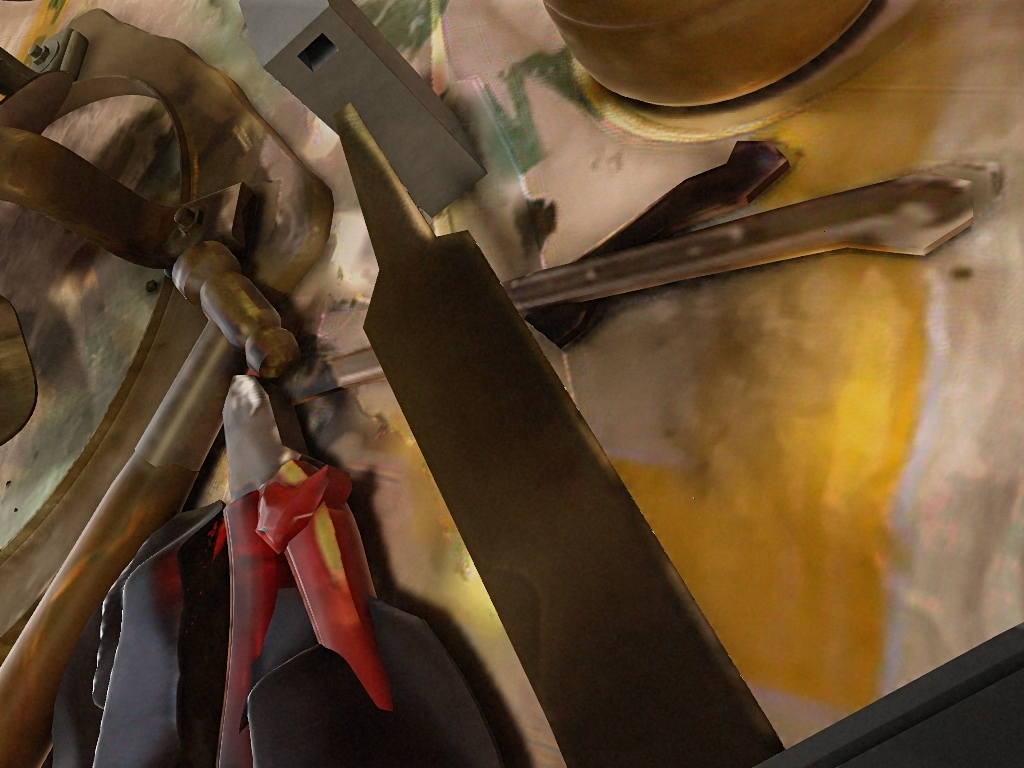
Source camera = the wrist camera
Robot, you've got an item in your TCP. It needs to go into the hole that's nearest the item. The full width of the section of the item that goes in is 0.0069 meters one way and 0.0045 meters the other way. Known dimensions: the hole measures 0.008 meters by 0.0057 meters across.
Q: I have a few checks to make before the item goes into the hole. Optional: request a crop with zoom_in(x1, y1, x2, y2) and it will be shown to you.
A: zoom_in(200, 0, 460, 260)
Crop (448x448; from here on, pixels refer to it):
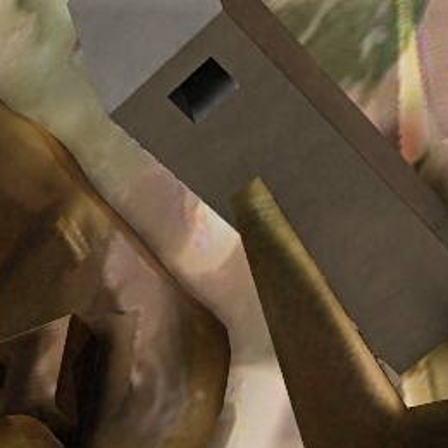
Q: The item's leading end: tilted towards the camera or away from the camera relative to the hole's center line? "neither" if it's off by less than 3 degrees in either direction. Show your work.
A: Leading end at (252,198)
30 mm back along its center line: (318,340)
If it were straight, that would be at (315,343)
The difference has a component of 2.4 px towards the camera
At about 6.82 px/mm, that's 2.4 / 6.82 = 0.4 mm
Its back end leans asin(0.4 / 30) = 1° that way, so its leading end points away from the camera
So: neither
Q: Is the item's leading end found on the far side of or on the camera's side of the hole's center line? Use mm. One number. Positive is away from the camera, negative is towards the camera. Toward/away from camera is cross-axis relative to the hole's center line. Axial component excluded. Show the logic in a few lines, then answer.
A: Leading end at (252,198), hole at (203,91)
Gap along the axis ≈ 18.9 mm
Pushed straight in, it lands at (218,120)
Its miss has a component of 33.1 px away from the camera
Scale that way ≈ 7.02 px/mm
Offset = 33.1 / 7.02 = 4.7 mm
So: 4.7
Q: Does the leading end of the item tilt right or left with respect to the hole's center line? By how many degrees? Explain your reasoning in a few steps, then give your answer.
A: Leading end at (252,198)
30 mm back along its center line: (318,340)
If it were straight, that would be at (315,343)
The difference has a component of 3.8 px right
At about 8.66 px/mm, that's 3.8 / 8.66 = 0.4 mm
Its back end leans asin(0.4 / 30) = 1° that way, so its leading end points left
So: 1 degree left
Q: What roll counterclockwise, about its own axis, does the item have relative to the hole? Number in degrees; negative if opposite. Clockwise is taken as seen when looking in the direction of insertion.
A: -10
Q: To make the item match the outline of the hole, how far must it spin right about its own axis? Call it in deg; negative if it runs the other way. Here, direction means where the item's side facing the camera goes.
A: -10
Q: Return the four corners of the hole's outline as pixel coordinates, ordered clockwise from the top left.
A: (166,97), (210,56), (240,85), (196,125)
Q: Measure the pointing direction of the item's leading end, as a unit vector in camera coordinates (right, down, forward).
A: [-0.37, -0.73, 0.57]
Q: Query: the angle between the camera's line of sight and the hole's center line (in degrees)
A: 31
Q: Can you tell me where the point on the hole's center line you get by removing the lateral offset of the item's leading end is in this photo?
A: (237,169)
